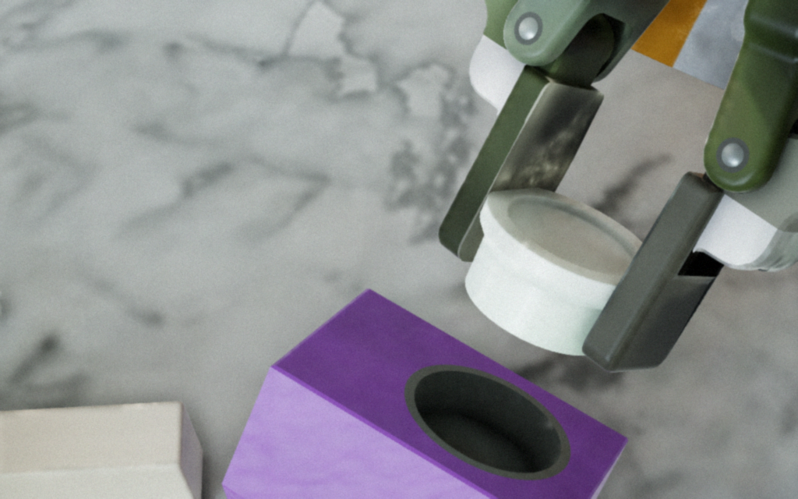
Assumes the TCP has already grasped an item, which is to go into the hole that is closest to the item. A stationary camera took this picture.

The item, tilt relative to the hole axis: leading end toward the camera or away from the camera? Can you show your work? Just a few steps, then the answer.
If it were straight, the item would be seen about 64° from end-on
It's seen about 66° from end-on
Its tail end leans 66 - 64 = 2° away from the camera, so its leading end points toward the camera
So: Toward
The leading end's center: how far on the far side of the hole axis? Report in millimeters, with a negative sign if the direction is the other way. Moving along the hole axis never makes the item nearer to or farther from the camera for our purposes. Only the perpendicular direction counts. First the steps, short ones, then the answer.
Leading end at (536, 310), hole at (488, 420)
Gap along the axis ≈ 22.4 mm
Pushed straight in, it lands at (489, 404)
Its miss has a component of 14.4 px away from the camera
Scale that way ≈ 2.65 px/mm
Offset = 14.4 / 2.65 = 5.4 mm
So: +5.4
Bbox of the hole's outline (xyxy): [414, 371, 560, 472]
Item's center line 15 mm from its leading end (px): (569, 242)
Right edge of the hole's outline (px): (559, 456)
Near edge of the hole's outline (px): (469, 457)
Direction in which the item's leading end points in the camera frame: [-0.37, 0.84, 0.41]
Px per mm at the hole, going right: 5.3
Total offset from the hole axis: 5.5 mm
